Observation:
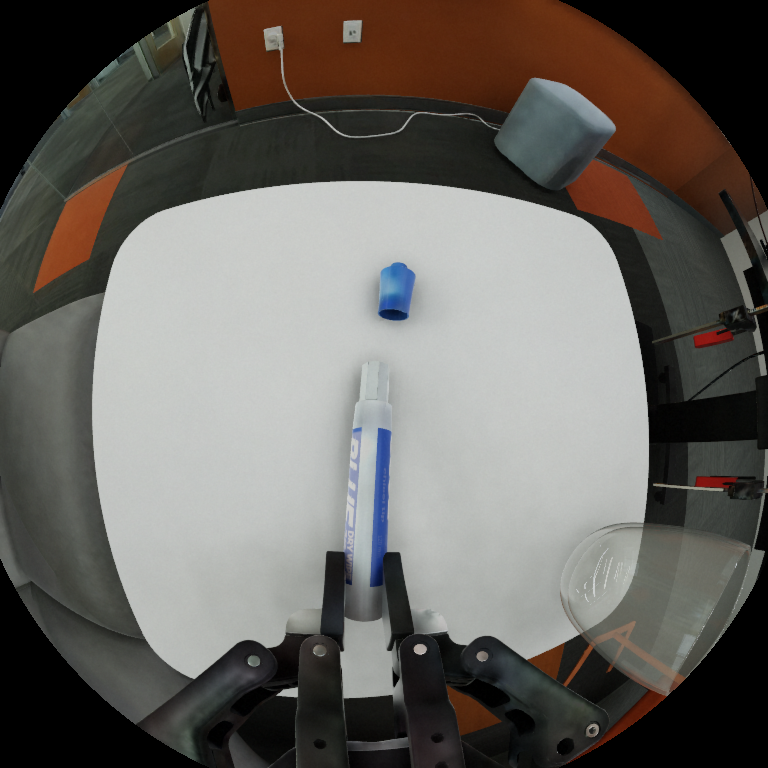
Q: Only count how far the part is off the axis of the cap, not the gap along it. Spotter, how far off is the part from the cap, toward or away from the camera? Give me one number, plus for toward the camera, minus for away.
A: +3.3 mm
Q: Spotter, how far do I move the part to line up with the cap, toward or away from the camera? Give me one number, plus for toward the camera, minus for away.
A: -3.3 mm
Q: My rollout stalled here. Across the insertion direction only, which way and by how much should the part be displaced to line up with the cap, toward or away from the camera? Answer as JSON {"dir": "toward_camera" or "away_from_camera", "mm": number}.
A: {"dir": "away_from_camera", "mm": 3.3}
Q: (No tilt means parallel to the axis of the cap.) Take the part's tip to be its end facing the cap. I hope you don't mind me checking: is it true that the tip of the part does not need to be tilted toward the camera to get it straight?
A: No
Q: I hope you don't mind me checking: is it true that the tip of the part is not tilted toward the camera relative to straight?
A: Yes
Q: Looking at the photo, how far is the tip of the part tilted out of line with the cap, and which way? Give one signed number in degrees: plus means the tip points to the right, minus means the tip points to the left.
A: -3°
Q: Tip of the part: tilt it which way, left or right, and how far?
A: 3° to the right
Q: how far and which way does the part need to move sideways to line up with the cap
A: 5.1 mm right
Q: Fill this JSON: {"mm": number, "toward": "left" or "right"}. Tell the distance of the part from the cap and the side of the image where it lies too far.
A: {"mm": 5.1, "toward": "left"}
